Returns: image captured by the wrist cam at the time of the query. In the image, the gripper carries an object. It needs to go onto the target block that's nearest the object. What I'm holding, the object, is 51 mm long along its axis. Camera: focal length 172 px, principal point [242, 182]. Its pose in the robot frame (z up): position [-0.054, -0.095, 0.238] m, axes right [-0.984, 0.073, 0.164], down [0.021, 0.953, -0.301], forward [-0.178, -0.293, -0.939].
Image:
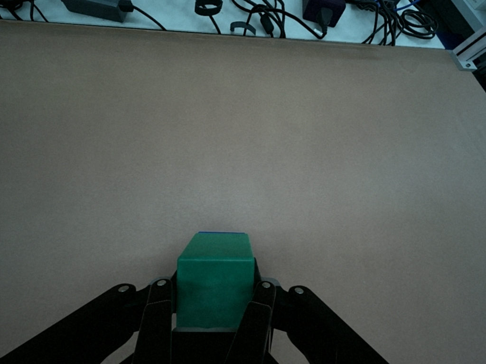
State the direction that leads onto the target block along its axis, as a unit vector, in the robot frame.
[0.00, 0.00, -1.00]
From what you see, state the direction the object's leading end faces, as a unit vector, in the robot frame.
[-0.13, -0.32, -0.94]
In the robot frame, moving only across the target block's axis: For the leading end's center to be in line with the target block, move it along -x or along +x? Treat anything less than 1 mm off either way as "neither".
neither
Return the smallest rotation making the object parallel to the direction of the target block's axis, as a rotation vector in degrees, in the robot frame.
[19, -8, 0]
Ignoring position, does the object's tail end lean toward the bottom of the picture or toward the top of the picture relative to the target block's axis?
Down
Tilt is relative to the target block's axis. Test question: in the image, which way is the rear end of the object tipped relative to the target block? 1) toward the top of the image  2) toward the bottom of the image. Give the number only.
2
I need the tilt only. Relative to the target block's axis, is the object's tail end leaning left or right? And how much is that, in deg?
Left, 6°
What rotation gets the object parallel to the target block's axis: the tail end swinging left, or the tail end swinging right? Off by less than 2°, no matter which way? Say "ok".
Right
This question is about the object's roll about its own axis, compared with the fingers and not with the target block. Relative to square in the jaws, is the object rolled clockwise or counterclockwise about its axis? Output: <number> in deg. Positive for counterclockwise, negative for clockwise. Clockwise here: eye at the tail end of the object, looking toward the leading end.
1
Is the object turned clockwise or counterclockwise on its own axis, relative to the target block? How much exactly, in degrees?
Counterclockwise, 2°
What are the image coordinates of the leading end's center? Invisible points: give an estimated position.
[221, 259]
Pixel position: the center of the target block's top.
[220, 257]
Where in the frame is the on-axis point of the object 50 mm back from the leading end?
[215, 296]
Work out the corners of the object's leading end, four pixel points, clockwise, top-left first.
[195, 232], [248, 233], [246, 285], [193, 285]
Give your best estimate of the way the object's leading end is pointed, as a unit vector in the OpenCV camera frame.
[-0.05, -0.03, 1.00]
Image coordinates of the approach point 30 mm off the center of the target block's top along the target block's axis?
[222, 261]
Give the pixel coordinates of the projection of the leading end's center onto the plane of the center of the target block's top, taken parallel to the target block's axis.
[220, 257]
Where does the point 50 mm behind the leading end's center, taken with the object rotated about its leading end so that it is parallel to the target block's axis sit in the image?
[224, 268]
